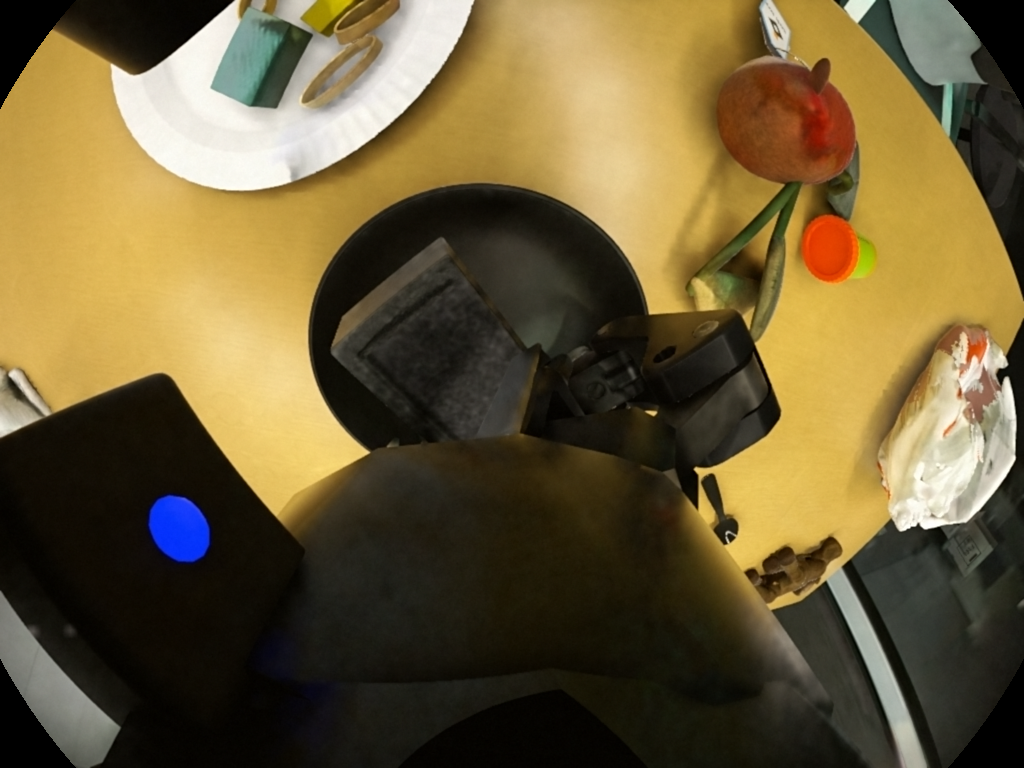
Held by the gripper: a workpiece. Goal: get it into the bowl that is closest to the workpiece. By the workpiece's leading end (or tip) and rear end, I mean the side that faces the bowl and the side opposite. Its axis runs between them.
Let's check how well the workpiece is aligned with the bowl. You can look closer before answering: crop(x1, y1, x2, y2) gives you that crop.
crop(180, 150, 770, 740)
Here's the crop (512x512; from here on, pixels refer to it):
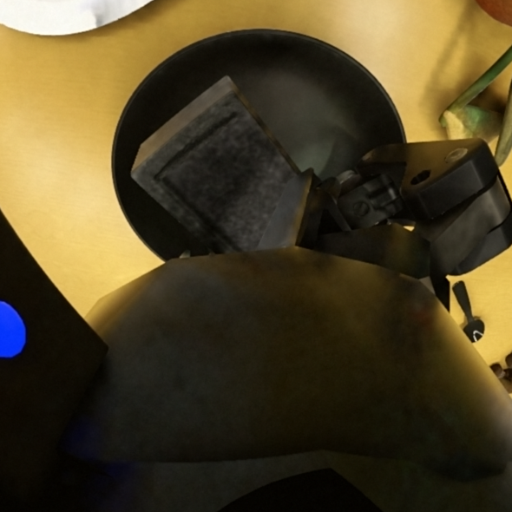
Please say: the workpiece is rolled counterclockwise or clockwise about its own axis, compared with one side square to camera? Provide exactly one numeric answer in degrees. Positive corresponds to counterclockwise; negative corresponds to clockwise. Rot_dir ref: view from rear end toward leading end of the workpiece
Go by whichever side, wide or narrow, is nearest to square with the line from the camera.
20.0
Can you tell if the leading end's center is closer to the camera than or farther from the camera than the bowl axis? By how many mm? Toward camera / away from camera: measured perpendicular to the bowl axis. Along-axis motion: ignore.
closer, 2.0 mm
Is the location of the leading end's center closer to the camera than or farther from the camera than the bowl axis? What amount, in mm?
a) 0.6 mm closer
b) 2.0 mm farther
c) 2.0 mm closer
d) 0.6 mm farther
c
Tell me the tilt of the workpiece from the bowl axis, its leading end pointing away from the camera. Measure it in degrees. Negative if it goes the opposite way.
2.6
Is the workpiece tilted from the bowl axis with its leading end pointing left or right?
left
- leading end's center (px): (263, 202)
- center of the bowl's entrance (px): (260, 188)
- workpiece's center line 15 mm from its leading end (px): (268, 219)
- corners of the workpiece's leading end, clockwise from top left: (140, 144), (226, 74), (355, 244), (288, 288)
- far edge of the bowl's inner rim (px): (265, 288)
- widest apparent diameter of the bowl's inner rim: 289 px
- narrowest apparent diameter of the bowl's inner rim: 251 px
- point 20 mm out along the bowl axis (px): (261, 210)
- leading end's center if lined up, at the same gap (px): (261, 205)
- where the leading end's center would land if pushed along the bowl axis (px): (262, 185)
